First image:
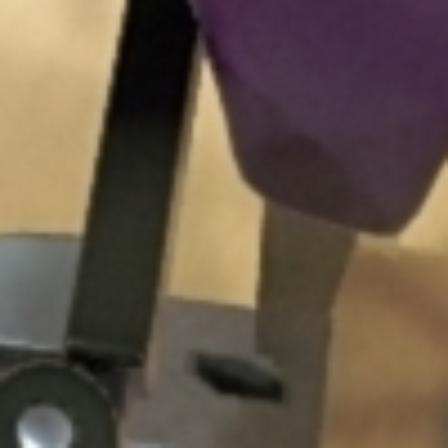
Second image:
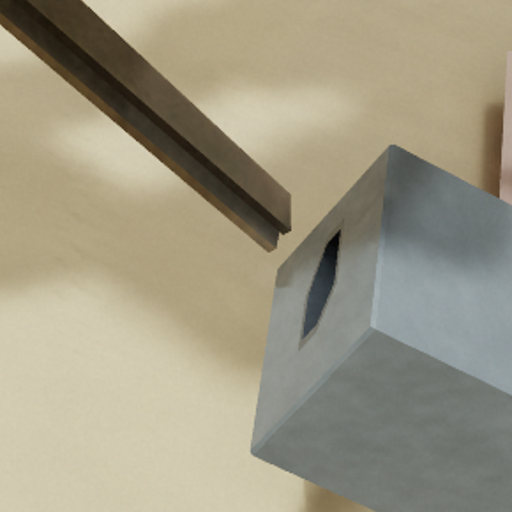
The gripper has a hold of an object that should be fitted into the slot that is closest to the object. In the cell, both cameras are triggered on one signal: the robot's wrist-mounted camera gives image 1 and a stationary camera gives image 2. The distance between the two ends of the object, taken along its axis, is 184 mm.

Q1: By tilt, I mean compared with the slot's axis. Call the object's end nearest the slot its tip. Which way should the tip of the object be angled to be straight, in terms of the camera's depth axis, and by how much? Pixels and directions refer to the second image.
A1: Toward the camera, 11°
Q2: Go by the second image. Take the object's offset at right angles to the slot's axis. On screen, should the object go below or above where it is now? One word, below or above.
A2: below
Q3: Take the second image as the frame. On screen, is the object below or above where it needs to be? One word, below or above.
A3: above
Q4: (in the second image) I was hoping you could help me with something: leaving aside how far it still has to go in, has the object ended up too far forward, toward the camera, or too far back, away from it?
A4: back
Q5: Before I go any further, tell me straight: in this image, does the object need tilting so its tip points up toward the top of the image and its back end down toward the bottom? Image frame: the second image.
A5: Yes
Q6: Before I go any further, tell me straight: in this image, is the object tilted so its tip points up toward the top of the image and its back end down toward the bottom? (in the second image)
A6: No
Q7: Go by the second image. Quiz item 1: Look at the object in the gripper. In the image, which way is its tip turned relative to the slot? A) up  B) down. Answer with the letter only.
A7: B
